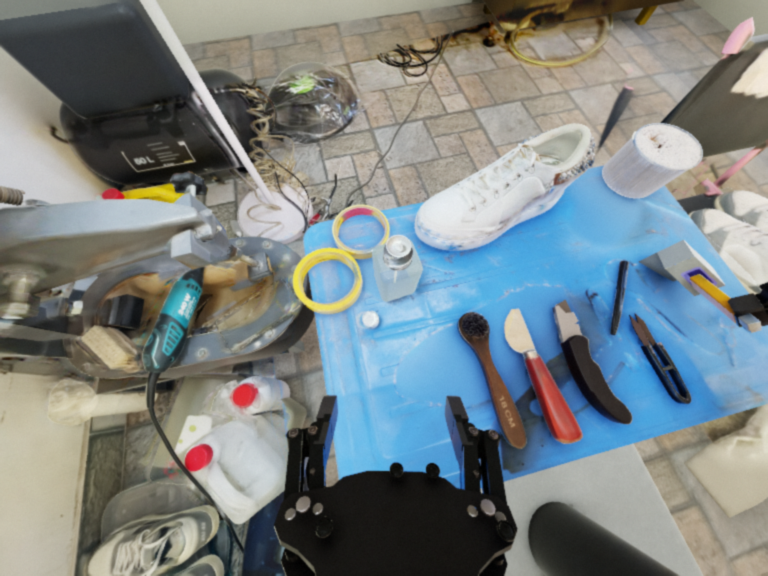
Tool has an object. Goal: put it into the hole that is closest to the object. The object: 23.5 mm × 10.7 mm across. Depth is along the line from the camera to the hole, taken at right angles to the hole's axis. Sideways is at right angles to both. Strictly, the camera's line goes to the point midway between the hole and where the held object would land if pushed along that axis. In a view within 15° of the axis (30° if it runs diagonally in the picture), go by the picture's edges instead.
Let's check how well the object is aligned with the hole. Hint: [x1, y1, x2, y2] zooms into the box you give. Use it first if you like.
[648, 240, 768, 360]
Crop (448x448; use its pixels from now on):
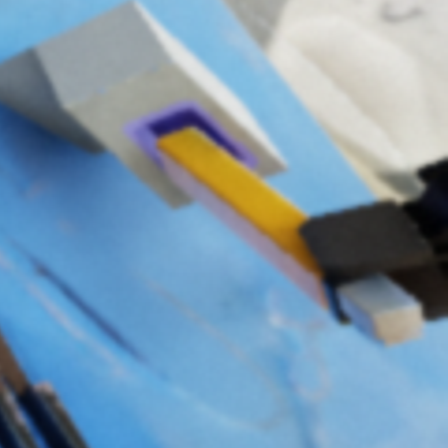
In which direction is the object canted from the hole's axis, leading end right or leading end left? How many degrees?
Left, 14°
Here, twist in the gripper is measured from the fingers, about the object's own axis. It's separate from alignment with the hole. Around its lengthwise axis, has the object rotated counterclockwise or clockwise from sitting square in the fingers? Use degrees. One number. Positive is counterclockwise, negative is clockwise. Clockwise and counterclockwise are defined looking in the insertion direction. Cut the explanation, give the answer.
-8
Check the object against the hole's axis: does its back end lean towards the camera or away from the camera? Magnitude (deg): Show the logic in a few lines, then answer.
If it were straight, the object would be seen about 36° from end-on
It's seen about 55° from end-on
Its back end leans 55 - 36 = 19° away from the camera, so its leading end points towards the camera
=> Away, 19°
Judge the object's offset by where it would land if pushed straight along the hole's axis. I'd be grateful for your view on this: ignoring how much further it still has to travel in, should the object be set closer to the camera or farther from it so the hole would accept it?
farther
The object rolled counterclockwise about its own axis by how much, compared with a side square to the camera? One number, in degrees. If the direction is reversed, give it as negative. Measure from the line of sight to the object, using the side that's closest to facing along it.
-15
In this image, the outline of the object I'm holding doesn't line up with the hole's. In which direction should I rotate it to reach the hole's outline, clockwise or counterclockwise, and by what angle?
Counterclockwise, 13°.
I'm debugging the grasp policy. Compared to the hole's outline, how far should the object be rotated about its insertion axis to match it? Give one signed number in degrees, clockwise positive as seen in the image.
-13°
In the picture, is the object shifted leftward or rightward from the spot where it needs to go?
It's shifted leftward.
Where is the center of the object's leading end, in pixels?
[178, 150]
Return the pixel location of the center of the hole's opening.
[189, 145]
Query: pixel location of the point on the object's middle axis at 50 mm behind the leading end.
[304, 253]
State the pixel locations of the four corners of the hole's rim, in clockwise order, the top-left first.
[131, 130], [190, 106], [249, 161], [187, 183]
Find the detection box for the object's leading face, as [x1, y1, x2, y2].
[151, 123, 205, 177]
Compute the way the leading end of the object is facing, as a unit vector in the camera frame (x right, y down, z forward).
[0.10, -0.66, 0.74]
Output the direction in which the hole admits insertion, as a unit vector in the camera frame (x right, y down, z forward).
[0.47, -0.57, 0.67]
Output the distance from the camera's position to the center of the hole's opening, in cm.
54.1 cm
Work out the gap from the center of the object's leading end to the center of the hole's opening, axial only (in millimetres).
7.0 mm
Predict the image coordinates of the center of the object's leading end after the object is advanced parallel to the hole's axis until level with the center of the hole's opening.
[172, 140]
